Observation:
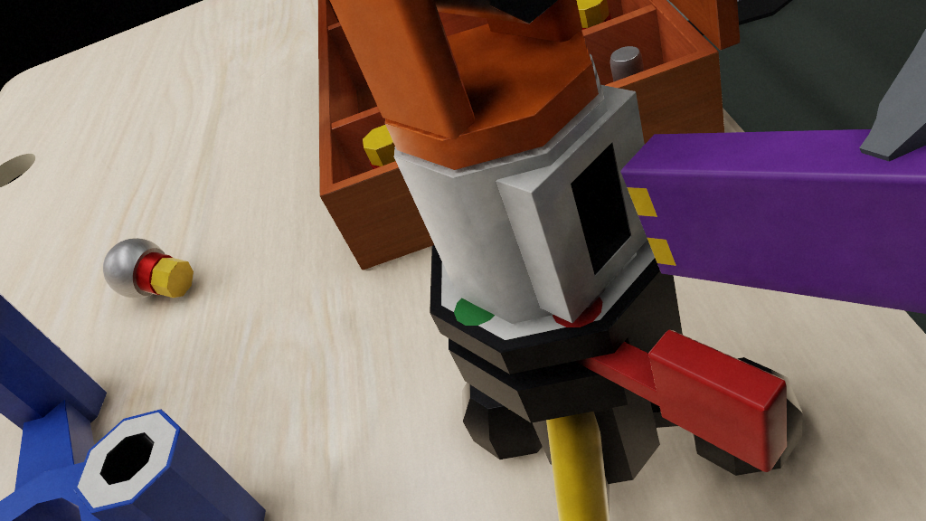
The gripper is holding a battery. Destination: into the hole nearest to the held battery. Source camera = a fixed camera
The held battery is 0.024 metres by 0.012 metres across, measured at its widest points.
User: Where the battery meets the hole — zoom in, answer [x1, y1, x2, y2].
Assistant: [406, 0, 926, 520]
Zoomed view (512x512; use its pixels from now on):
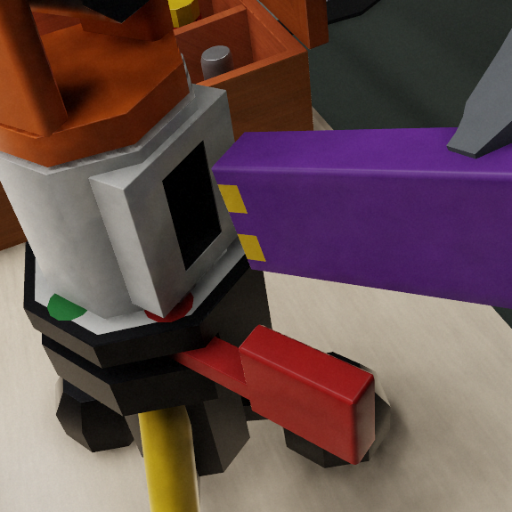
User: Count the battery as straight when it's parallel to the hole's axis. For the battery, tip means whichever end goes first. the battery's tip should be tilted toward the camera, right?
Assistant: yes
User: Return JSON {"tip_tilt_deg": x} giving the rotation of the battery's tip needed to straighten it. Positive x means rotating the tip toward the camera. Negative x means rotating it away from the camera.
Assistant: {"tip_tilt_deg": 7.9}
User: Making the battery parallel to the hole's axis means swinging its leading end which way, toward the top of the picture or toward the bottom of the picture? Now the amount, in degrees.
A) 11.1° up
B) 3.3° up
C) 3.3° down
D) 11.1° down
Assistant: A
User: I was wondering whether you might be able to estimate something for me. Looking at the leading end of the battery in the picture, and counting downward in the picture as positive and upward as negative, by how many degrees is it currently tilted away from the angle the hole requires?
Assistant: +11.1°
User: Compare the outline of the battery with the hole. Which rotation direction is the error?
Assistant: Clockwise
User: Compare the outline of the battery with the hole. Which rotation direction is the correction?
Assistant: Counterclockwise
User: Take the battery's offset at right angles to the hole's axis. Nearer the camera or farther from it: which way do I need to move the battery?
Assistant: Farther from it.
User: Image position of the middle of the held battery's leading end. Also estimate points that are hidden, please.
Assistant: [245, 202]
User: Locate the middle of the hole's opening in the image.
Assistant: [194, 208]
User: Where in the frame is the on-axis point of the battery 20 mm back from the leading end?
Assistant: [349, 209]
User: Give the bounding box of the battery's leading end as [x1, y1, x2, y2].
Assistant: [206, 129, 280, 272]
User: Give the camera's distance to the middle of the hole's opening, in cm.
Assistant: 14.5 cm
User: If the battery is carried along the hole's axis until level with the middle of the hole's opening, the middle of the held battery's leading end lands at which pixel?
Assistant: [189, 185]
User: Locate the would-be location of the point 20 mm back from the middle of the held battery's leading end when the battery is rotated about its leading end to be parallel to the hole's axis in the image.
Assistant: [349, 235]
